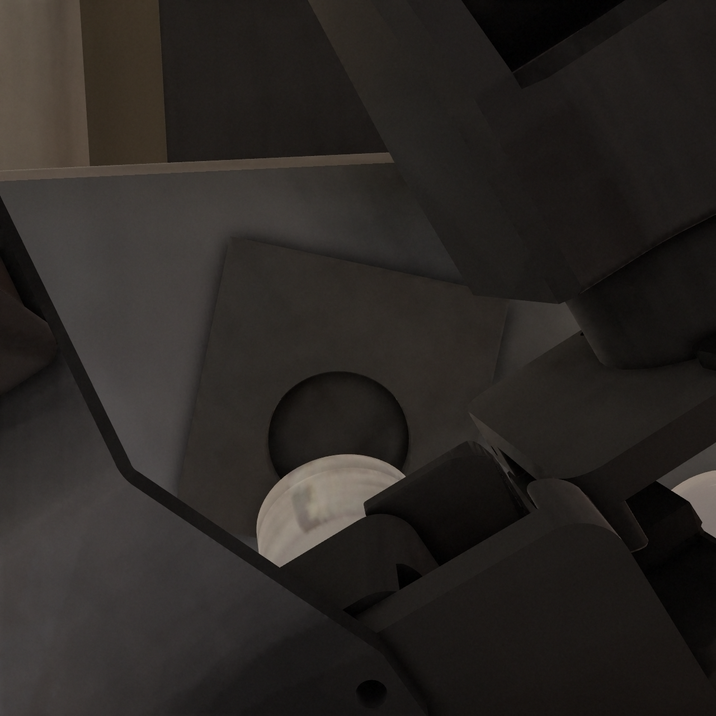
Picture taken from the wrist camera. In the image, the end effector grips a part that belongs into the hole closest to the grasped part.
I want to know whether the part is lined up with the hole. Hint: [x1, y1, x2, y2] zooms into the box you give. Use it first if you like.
[190, 296, 610, 716]
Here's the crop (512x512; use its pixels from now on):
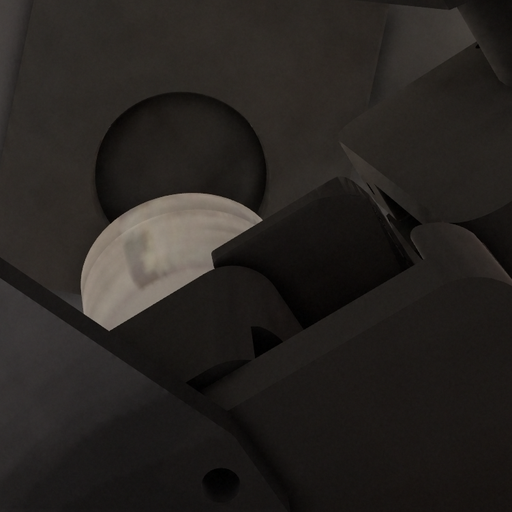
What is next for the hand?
Tilt the part's back end 8.1° left and 24.3° up in the image, pivoting on its leading end. Move the part 15.5 mm up in the image. Then guide it straight in.
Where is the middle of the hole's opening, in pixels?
[181, 181]
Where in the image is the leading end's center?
[181, 274]
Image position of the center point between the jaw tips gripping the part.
[195, 305]
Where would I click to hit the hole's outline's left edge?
[90, 182]
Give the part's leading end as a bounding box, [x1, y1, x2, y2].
[80, 189, 278, 351]
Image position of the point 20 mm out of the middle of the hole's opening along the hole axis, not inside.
[181, 194]
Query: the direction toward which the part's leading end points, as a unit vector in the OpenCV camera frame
[-0.17, -0.43, 0.89]
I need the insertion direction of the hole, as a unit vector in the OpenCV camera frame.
[-0.03, -0.03, 1.00]
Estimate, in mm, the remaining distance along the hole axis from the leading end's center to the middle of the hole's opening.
Unclear when looking along the axis: roughly 15 to 39 mm. A side view would help.
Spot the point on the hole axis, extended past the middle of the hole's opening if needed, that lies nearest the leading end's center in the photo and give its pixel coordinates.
[181, 200]
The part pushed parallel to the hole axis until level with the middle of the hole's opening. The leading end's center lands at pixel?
[181, 246]
